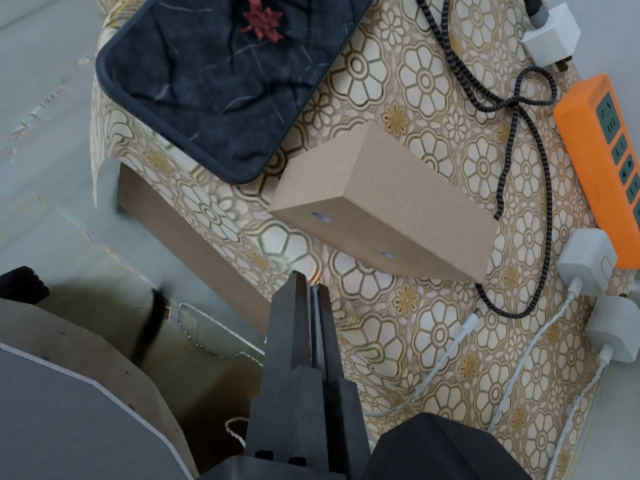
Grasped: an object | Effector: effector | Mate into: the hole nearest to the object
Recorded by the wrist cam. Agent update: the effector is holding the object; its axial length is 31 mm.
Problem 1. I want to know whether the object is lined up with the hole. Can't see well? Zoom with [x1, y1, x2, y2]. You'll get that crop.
[240, 190, 350, 300]
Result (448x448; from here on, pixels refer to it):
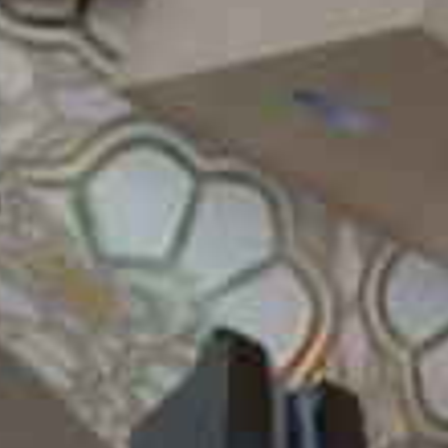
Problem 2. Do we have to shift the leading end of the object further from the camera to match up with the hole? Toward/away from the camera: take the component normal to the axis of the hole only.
No
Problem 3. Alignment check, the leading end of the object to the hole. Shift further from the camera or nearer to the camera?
Nearer
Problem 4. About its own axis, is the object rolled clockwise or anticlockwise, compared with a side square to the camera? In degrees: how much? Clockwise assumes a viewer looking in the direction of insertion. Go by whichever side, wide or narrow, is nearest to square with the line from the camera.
Clockwise, 27°
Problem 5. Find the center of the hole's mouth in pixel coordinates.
[330, 110]
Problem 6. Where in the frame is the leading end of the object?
[242, 334]
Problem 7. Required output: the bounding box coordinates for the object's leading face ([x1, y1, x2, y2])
[211, 320, 272, 348]
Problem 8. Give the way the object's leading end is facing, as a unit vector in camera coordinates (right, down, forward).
[0.37, -0.90, 0.23]
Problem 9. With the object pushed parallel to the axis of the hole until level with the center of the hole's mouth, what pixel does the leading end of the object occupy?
[327, 119]
